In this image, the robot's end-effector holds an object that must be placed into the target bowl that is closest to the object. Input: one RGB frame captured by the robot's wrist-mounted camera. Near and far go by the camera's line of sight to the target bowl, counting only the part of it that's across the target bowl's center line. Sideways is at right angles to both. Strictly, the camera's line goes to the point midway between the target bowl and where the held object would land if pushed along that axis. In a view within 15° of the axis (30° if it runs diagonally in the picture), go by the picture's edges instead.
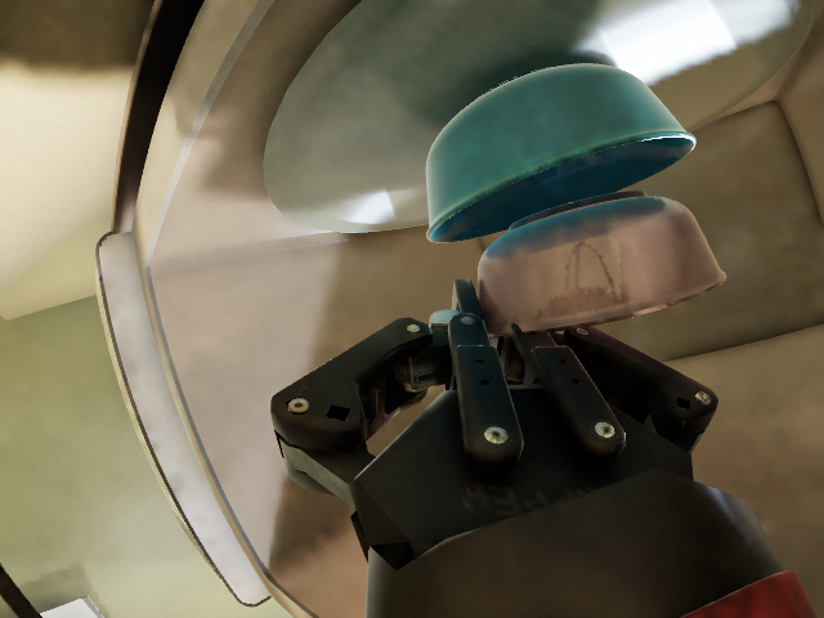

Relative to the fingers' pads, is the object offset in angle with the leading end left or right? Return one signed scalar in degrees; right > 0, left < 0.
-16
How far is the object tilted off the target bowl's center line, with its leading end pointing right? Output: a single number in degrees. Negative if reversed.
5
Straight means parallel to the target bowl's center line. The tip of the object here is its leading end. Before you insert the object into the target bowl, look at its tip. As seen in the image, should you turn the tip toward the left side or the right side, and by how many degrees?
The left side, 5 degrees
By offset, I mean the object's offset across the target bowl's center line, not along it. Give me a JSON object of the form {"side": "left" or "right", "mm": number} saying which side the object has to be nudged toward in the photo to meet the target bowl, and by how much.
{"side": "left", "mm": 3.2}
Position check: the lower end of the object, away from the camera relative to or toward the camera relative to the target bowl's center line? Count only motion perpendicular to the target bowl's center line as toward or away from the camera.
Away
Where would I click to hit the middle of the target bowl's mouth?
(563, 195)
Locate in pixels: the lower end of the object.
(577, 210)
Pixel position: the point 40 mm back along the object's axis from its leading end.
(599, 299)
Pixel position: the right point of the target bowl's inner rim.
(686, 151)
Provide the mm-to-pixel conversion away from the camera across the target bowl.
0.4
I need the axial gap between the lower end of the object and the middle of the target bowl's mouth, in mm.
6.3 mm
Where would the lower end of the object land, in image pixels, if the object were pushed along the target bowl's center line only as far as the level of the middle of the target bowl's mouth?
(572, 197)
